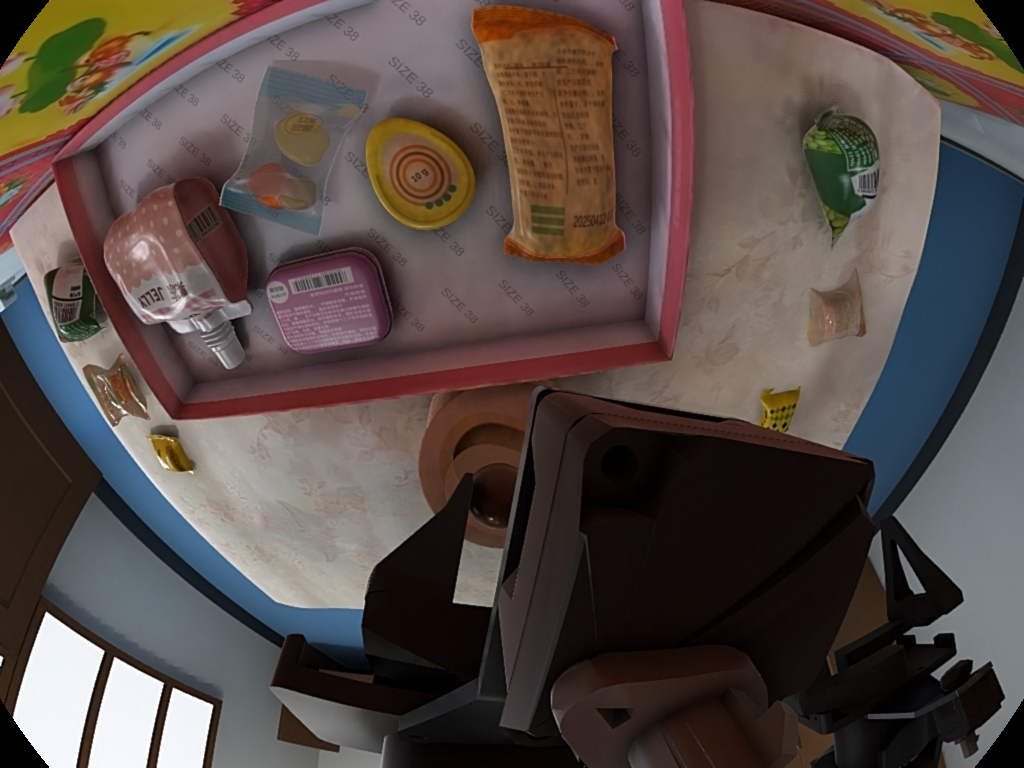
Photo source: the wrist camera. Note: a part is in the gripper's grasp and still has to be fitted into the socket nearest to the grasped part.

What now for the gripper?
Swing the part's rear end 6° up in the image, pivoting on its leading end. Move the part 3 mm right and 6 mm up in the image. Then guide it straight in.
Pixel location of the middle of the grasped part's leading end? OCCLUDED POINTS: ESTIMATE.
(503, 490)
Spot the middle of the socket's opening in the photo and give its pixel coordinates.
(506, 467)
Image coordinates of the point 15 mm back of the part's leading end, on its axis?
(505, 504)
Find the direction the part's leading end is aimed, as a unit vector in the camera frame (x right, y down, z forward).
[-0.08, -0.10, 0.99]
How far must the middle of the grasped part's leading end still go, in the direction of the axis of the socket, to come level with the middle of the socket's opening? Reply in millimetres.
Unclear from nearly end-on: about 14 to 35 mm. A side view would help.
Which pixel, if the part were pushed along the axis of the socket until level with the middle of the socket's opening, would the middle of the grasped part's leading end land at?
(499, 479)
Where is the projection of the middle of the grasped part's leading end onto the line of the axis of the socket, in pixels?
(510, 478)
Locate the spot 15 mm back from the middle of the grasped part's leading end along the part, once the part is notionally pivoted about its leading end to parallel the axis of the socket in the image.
(506, 500)
